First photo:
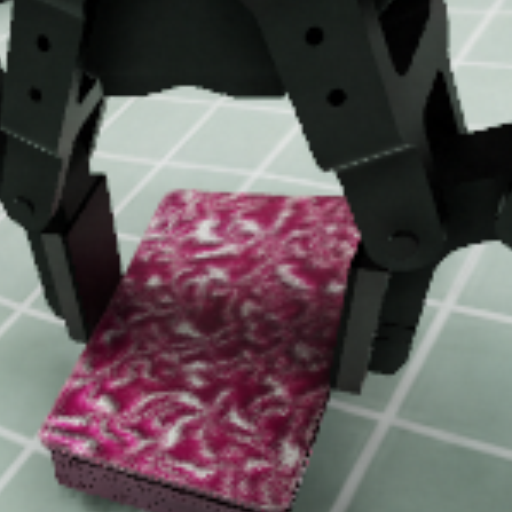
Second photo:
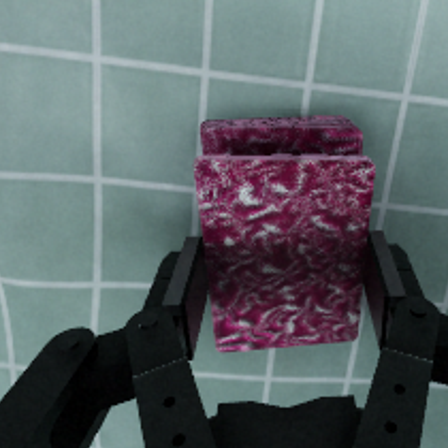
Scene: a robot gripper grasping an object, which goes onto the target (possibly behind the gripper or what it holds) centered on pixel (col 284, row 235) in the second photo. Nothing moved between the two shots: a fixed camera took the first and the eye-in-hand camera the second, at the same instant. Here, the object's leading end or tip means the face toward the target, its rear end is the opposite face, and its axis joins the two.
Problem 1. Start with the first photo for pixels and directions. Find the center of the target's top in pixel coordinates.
(217, 358)

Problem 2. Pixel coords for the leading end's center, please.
(216, 332)

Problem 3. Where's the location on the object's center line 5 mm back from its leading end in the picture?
(215, 319)

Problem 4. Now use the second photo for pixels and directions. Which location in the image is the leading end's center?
(286, 257)

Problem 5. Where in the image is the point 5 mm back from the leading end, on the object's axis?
(286, 266)

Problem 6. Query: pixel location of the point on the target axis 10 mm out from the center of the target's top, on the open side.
(285, 249)

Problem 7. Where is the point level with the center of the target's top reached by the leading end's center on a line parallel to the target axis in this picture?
(285, 242)

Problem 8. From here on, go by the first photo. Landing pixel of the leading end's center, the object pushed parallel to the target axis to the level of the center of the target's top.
(215, 365)

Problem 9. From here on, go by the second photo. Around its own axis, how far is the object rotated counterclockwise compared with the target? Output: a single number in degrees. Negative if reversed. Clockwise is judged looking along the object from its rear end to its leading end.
0

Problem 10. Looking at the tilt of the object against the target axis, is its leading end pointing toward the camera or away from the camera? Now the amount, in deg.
toward, 10°

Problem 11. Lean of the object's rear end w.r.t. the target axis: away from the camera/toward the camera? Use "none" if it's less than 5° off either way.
away

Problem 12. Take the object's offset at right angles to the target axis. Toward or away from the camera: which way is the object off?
Away from the camera

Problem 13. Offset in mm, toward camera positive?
-3 mm

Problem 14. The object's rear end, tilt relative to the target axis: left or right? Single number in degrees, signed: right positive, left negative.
0
